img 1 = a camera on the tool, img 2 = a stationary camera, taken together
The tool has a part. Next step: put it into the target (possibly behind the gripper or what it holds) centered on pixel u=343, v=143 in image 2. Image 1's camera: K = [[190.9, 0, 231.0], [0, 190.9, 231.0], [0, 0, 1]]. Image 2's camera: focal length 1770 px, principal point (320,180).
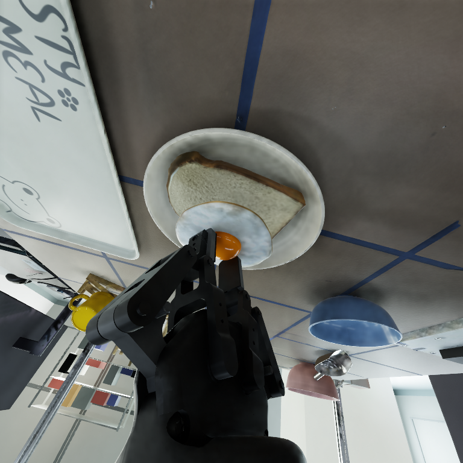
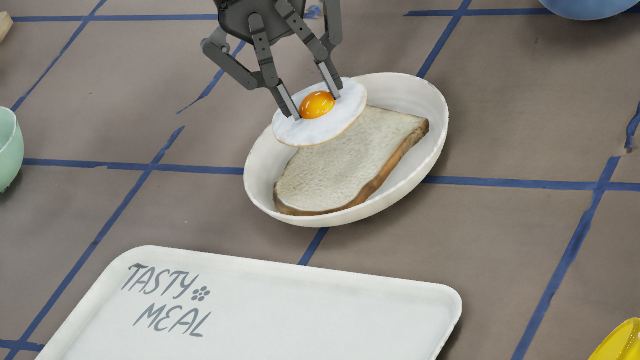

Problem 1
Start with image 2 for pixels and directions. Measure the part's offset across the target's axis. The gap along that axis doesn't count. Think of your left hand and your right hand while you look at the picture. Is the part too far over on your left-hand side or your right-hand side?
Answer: It's too far over on the left-hand side.

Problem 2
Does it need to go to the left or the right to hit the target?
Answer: right

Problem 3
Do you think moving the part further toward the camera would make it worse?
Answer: No

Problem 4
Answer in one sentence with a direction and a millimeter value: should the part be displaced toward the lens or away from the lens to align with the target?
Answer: It should be displaced 8 mm toward the lens.

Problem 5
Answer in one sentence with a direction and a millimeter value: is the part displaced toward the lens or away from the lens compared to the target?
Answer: It is displaced 8 mm away from the lens.
